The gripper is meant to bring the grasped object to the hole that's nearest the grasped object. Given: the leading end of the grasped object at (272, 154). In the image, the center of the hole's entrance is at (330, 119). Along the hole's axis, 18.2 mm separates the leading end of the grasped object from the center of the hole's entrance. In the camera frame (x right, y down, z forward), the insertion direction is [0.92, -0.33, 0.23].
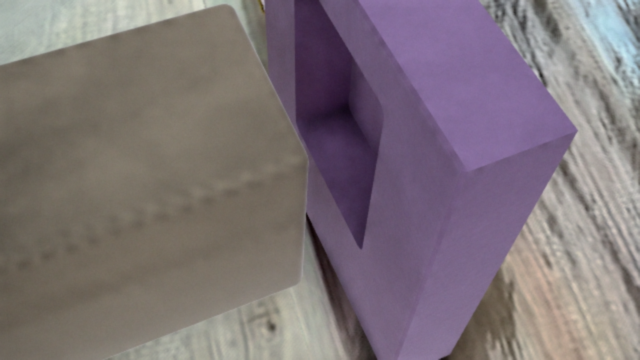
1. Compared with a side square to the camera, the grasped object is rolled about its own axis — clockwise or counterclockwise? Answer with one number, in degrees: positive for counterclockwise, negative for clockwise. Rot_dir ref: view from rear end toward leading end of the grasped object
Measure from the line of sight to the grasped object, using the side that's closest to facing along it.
31
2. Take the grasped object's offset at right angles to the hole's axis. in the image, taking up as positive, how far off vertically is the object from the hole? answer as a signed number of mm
-3.8 mm
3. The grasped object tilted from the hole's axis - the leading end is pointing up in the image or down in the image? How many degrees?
0°
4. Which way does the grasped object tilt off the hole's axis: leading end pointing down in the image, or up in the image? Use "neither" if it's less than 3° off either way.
neither
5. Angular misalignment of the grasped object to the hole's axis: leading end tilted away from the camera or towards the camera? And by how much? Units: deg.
0°
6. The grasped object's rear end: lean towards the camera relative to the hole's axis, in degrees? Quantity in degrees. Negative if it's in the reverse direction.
0
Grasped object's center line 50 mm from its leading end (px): (83, 217)
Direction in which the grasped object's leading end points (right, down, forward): [0.92, -0.32, 0.24]
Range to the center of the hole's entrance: 19.0 cm
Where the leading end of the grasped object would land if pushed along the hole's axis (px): (334, 132)
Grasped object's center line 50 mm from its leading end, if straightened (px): (84, 218)
